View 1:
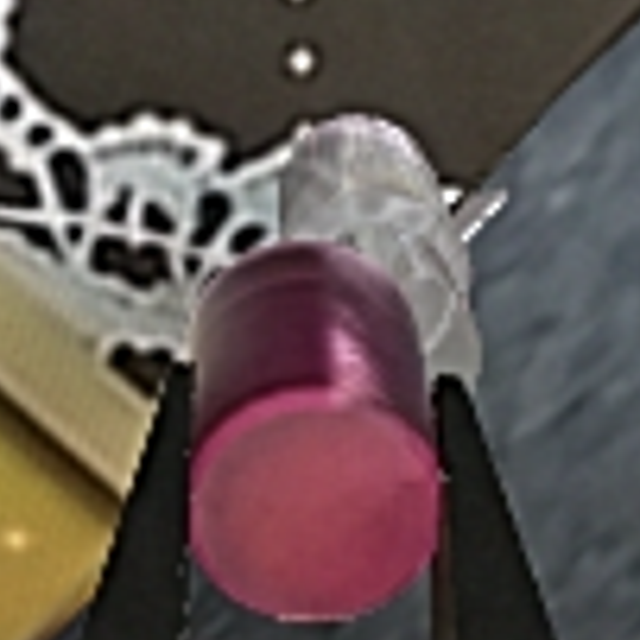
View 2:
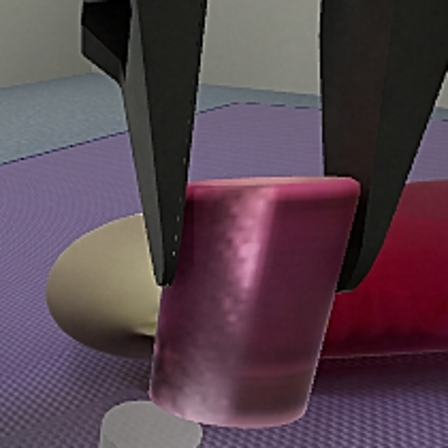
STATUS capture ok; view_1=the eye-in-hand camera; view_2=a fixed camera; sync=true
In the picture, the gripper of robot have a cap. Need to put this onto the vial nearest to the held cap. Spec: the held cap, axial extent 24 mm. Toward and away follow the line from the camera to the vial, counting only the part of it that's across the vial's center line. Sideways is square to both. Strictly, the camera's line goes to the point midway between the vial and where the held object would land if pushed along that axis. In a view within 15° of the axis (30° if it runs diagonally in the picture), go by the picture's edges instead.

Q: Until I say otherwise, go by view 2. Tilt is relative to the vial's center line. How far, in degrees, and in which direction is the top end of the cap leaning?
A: 3° to the left
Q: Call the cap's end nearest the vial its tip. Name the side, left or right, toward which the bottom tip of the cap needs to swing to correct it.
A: left
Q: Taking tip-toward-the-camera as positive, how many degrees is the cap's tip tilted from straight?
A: 13 degrees
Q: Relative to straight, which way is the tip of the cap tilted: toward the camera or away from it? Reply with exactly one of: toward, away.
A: toward
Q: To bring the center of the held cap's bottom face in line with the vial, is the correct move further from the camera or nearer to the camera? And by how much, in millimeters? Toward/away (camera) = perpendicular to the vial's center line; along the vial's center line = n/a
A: 0.4 mm further
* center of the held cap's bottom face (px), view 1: [302, 346]
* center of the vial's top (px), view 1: [396, 354]
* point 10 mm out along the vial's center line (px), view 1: [406, 386]
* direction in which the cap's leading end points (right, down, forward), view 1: [0.02, -0.39, 0.92]
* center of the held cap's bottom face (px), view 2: [223, 399]
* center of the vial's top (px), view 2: [151, 427]
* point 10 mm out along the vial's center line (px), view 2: [163, 360]
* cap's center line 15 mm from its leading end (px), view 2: [247, 268]
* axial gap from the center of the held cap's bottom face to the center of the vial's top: 6.2 mm
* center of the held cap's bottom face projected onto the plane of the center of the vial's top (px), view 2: [212, 440]
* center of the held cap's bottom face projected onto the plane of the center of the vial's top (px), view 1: [300, 328]
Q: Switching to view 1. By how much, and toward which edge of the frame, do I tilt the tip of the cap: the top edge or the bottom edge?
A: 13° toward the bottom edge
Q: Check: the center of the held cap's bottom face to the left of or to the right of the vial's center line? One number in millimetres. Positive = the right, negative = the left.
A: -7.2
